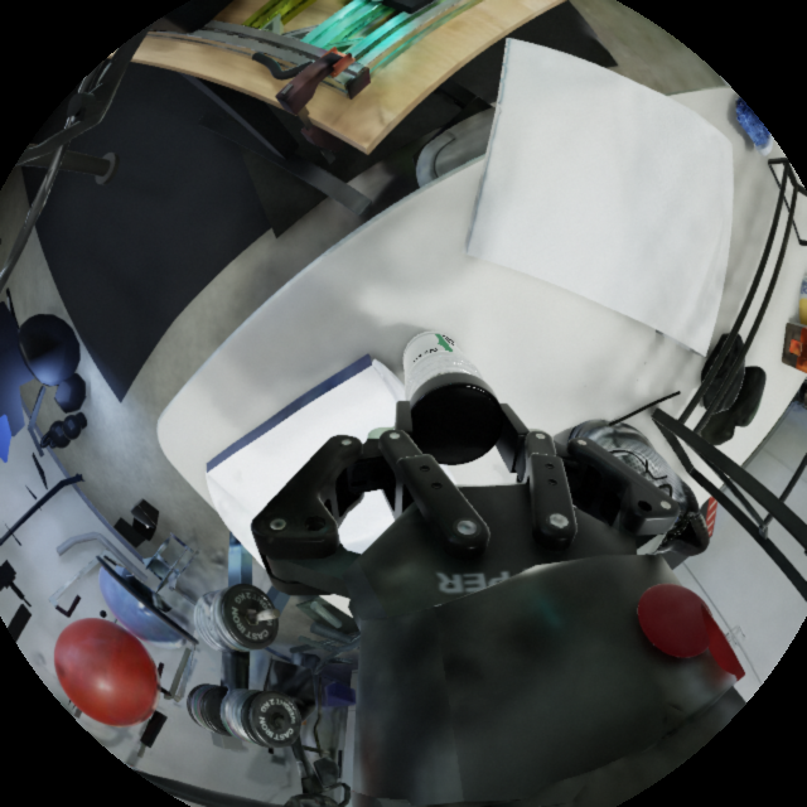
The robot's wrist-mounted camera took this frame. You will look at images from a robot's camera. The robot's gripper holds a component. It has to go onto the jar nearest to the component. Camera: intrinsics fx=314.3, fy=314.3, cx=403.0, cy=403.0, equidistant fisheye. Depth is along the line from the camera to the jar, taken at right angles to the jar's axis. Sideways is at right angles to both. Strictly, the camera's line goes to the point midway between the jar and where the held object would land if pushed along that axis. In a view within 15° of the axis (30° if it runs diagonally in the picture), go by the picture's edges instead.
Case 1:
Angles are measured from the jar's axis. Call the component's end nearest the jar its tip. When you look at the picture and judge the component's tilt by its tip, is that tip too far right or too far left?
The tip is too far right.

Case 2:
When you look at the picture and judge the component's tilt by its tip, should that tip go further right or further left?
The tip should go further left.

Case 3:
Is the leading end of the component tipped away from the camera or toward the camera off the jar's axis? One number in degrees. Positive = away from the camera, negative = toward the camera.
-6

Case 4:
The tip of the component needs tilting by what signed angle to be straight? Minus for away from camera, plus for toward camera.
-6°

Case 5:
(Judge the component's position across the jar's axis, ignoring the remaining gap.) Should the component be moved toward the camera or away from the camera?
toward the camera

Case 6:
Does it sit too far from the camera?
Yes.

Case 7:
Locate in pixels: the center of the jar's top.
(449, 404)

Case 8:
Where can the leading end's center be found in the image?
(453, 414)

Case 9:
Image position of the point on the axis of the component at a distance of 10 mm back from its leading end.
(455, 425)

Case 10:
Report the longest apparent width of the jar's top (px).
79 px

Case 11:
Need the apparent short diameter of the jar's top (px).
72 px

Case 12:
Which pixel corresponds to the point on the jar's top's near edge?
(435, 368)

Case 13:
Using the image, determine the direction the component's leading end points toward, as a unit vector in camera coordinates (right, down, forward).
[0.02, -0.49, 0.87]

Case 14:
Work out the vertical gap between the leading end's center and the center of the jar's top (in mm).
4.3 mm

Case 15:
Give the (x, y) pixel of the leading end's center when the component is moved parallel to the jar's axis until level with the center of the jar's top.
(452, 411)

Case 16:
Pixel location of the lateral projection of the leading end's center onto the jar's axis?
(450, 407)
